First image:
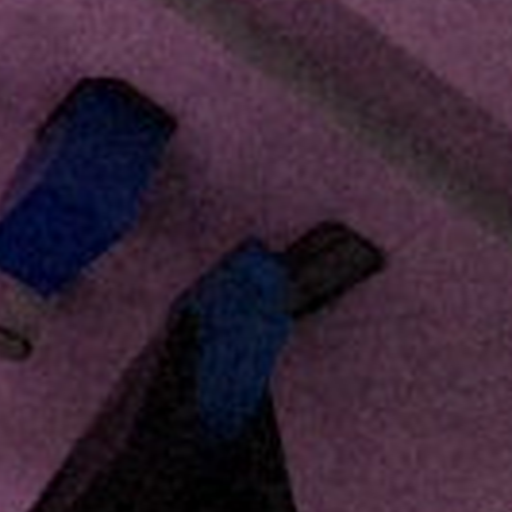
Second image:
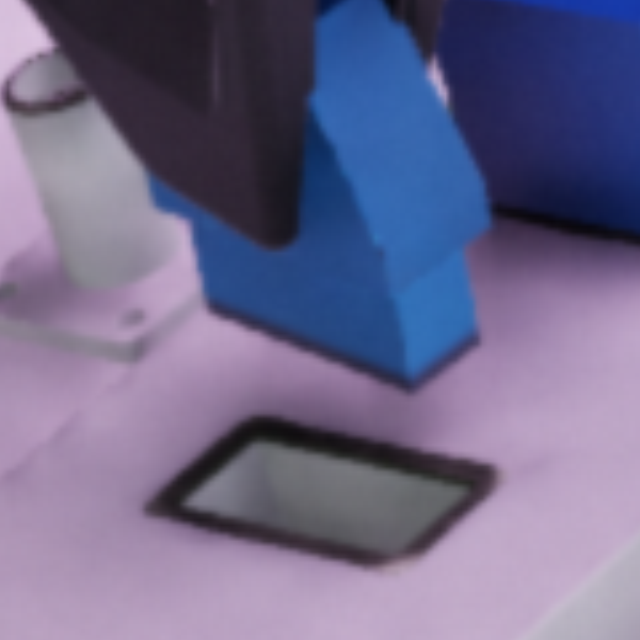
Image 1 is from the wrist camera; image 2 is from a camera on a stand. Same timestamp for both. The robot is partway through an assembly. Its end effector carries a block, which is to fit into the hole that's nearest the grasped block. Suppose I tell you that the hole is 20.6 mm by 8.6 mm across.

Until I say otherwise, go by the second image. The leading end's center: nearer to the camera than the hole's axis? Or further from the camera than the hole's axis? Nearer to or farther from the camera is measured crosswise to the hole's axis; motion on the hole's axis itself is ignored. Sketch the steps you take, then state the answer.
The second image: leading end at [343, 327], hole at [323, 492]
The first image: leading end at [228, 280], hole at [312, 272]
Let g be the gap along the axis, d the offset away from the second image's camera, and s the offset to the right in the second image
s ≈ 4.8 mm
In the second image it looks 9.6 mm out along the axis: 0.87 g + 0.5 d = 9.6
In the first image it looks -11.2 mm across the axis (right is positive): -0.93 d - 0.38 s = -11.2
Solving: g = 5.2 mm, d = 10.1 mm
Final answer: Further
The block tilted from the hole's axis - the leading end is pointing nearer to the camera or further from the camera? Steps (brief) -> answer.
Leading end at [343, 327]
10 mm back along its center line: [317, 200]
If it were straight, that would be at [297, 199]
The difference has a component of 6.1 px nearer to the camera
At about 7.42 px/mm, that's 6.1 / 7.42 = 0.8 mm
Its tail end leans asin(0.8 / 10) = 5° that way, so its leading end points further from the camera
Final answer: Further
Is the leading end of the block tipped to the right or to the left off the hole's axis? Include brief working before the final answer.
Leading end at [343, 327]
10 mm back along its center line: [317, 200]
If it were straight, that would be at [297, 199]
The difference has a component of 18.5 px to the right
At about 15.6 px/mm, that's 18.5 / 15.6 = 1.2 mm
Its tail end leans asin(1.2 / 10) = 7° that way, so its leading end points to the left
Final answer: Left
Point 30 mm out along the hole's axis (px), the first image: [268, 473]
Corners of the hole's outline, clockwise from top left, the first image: [248, 285], [333, 226], [381, 259], [293, 315]
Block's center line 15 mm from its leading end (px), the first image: [205, 366]
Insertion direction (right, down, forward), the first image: [0.22, -0.60, 0.77]
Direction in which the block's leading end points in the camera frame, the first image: [0.17, -0.50, 0.85]
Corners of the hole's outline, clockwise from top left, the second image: [167, 503], [252, 429], [481, 481], [395, 557]
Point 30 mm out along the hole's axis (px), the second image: [182, 102]
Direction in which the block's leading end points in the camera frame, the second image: [0.20, 0.82, 0.54]
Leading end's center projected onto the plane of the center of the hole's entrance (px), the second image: [366, 393]
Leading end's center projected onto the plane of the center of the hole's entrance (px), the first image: [237, 251]
